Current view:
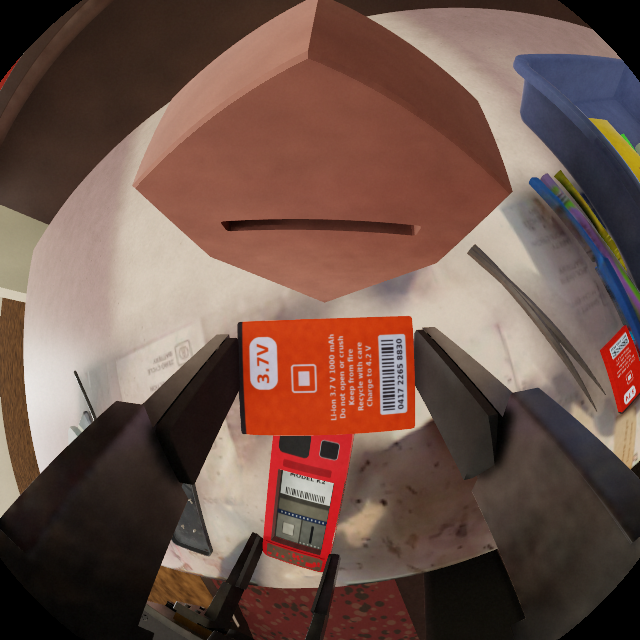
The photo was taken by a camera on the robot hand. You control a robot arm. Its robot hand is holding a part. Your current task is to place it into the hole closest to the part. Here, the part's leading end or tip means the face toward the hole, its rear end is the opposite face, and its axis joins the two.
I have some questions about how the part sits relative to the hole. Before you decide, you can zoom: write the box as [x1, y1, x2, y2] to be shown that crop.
[140, 90, 520, 470]
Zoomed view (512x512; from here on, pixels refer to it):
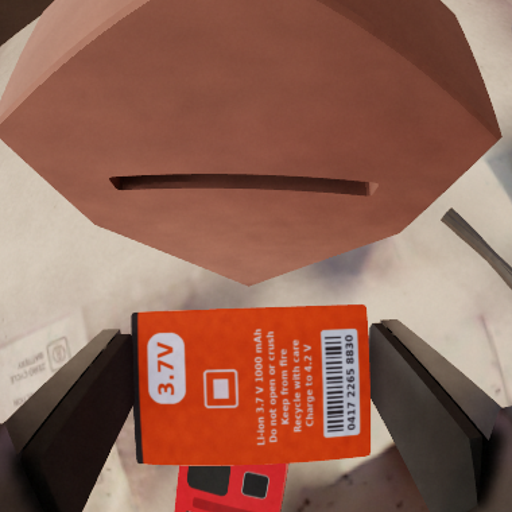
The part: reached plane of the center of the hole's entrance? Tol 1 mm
No
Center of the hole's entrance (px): (242, 181)
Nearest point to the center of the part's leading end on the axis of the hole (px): (236, 296)
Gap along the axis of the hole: 22.4 mm
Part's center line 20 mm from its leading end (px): (252, 400)
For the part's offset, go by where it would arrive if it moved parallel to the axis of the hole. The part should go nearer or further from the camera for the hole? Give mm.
Nearer, 15.6 mm.
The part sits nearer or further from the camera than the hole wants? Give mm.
Further, 15.6 mm.
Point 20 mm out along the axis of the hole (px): (237, 282)
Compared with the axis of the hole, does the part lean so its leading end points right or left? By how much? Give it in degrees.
Left, 4 degrees
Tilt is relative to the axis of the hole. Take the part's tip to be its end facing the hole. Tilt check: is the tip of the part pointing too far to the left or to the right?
left
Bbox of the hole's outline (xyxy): [107, 177, 380, 196]
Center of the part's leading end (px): (249, 308)
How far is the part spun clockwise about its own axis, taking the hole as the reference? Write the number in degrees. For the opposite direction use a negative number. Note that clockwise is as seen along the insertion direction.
+1
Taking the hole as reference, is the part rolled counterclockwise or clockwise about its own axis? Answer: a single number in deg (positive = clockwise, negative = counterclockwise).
+1
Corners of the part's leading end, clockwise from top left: (129, 311), (367, 303), (360, 306), (136, 314)
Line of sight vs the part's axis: 83 degrees
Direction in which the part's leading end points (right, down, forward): [-0.03, -0.99, 0.12]
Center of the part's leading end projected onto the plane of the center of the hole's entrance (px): (252, 213)
